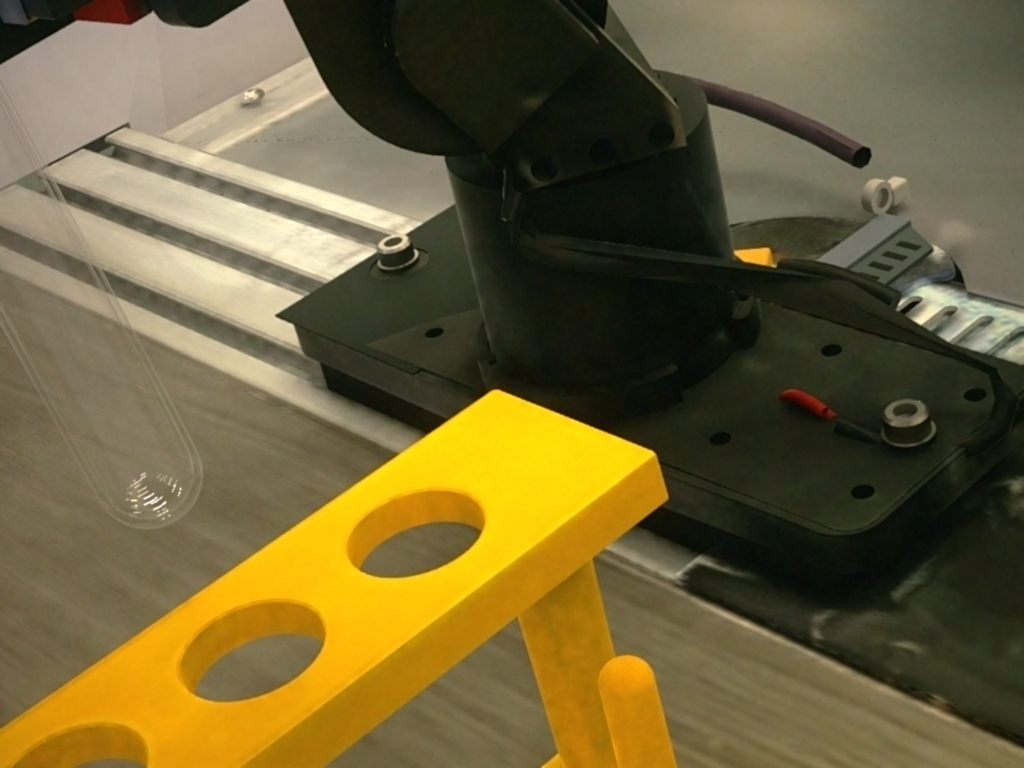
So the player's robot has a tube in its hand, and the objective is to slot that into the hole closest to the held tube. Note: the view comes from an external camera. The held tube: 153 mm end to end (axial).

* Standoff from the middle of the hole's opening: 24.4 mm
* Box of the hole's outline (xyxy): [179, 599, 324, 700]
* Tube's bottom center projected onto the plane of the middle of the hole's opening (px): (224, 652)

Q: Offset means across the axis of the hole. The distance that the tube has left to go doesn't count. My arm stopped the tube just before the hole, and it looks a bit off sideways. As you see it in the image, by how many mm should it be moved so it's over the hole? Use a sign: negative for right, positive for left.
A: -3.9 mm

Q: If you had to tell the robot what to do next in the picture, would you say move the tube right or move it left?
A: I'd say move it right.
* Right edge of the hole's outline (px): (322, 620)
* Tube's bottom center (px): (172, 519)

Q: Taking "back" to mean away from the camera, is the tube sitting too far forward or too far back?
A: too far back

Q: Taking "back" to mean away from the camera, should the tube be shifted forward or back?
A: forward

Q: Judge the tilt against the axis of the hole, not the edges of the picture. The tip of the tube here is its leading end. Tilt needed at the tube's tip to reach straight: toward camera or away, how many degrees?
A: Away, 10°

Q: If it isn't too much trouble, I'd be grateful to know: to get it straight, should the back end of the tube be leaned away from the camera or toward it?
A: Toward

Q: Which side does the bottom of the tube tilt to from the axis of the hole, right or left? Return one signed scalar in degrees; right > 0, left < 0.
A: 7

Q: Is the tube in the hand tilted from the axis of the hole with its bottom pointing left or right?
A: Right
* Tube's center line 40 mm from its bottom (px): (36, 269)
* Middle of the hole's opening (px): (251, 648)
